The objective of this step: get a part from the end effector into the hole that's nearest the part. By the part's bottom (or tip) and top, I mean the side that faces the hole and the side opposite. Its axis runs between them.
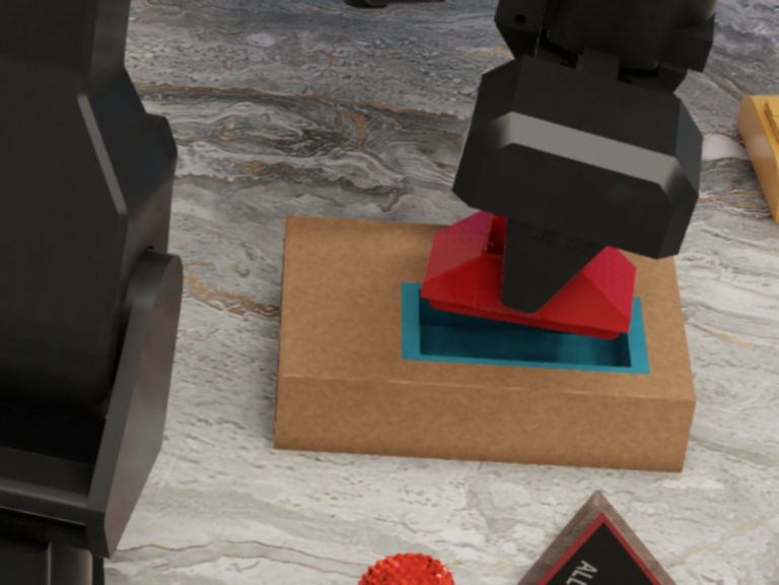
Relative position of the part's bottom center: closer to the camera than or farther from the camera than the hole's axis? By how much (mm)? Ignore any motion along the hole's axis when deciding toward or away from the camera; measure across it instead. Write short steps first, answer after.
Bottom at (526, 303), hole at (523, 327)
Gap along the axis ≈ 9.7 mm
Pushed straight in, it lands at (522, 327)
Its miss has a component of 0.3 px closer to the camera
Scale that way ≈ 1.97 px/mm
Offset = 0.3 / 1.97 = 0.2 mm
Final answer: Closer, 0.2 mm

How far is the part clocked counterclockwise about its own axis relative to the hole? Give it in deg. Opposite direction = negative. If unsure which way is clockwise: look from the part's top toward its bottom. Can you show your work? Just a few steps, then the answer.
Across its bottom, its midline runs from (432, 286) to (620, 319)
Matched to the hole, that would run from (432, 294) to (619, 311)
So it's rolled about 9° clockwise
Final answer: -9

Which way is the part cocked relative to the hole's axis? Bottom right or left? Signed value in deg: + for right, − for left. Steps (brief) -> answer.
Bottom at (526, 303)
10 mm back along its center line: (531, 275)
If it were straight, that would be at (530, 277)
The difference has a component of 0.8 px right
At about 3.27 px/mm, that's 0.8 / 3.27 = 0.2 mm
Its top leans asin(0.2 / 10) = 1° that way, so its bottom points left
Final answer: -1

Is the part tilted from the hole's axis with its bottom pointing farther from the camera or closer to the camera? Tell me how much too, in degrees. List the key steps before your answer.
If it were straight, the part would be seen about 53° from end-on
It's seen about 58° from end-on
Its top leans 58 - 53 = 5° farther from the camera, so its bottom points closer to the camera
Final answer: Closer, 5°
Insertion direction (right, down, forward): [-0.08, 0.79, 0.60]
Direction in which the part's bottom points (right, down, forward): [-0.12, 0.84, 0.53]
